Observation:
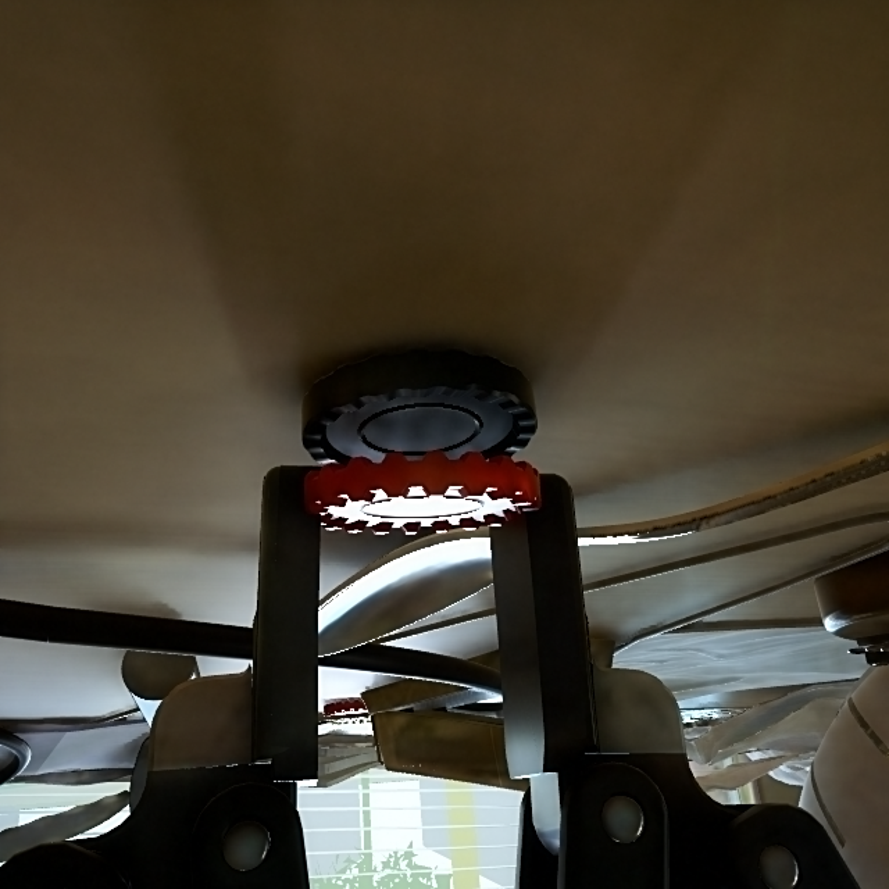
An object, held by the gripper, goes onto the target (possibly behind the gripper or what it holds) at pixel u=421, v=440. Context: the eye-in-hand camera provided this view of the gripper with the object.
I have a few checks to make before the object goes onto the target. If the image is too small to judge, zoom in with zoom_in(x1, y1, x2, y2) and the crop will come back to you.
zoom_in(200, 210, 700, 710)
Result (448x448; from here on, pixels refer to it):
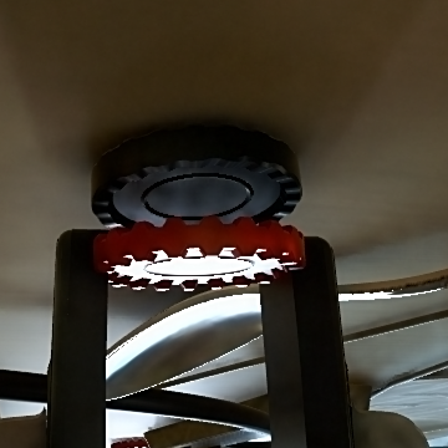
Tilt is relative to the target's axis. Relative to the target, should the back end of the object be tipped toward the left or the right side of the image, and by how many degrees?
Toward the right side, 2 degrees
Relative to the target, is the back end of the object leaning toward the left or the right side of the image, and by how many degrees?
Toward the left side, 2 degrees
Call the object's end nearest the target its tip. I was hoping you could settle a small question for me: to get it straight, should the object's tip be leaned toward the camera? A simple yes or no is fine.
No
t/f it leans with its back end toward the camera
false
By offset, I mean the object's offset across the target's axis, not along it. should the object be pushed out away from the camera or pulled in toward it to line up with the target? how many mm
pulled in toward the camera, 1.7 mm
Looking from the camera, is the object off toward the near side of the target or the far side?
Far side
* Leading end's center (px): x=197, y=240
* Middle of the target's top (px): x=198, y=207
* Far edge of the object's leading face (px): x=199, y=259
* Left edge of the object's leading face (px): x=92, y=244
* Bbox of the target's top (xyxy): [91, 159, 302, 244]
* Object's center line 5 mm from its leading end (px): x=198, y=272
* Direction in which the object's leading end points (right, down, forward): [-0.04, -0.97, 0.24]
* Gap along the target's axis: 4.7 mm
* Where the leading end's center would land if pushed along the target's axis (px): x=195, y=211
